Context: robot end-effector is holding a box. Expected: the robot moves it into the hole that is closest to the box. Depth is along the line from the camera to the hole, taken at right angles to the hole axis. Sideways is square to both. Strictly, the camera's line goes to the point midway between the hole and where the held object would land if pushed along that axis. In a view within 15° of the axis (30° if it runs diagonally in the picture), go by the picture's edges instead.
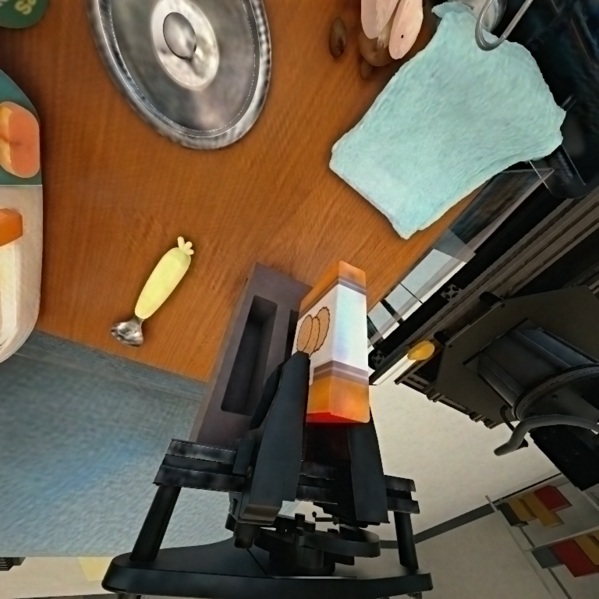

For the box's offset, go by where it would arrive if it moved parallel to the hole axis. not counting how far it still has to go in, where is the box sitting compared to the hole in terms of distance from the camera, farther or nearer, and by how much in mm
farther, 1.9 mm

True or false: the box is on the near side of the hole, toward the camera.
False

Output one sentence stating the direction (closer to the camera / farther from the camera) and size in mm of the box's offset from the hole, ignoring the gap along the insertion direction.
The box is 1.9 mm farther from the camera.

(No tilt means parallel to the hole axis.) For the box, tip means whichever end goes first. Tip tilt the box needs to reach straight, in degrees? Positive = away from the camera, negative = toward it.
-9°

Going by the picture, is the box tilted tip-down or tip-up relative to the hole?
tip-up
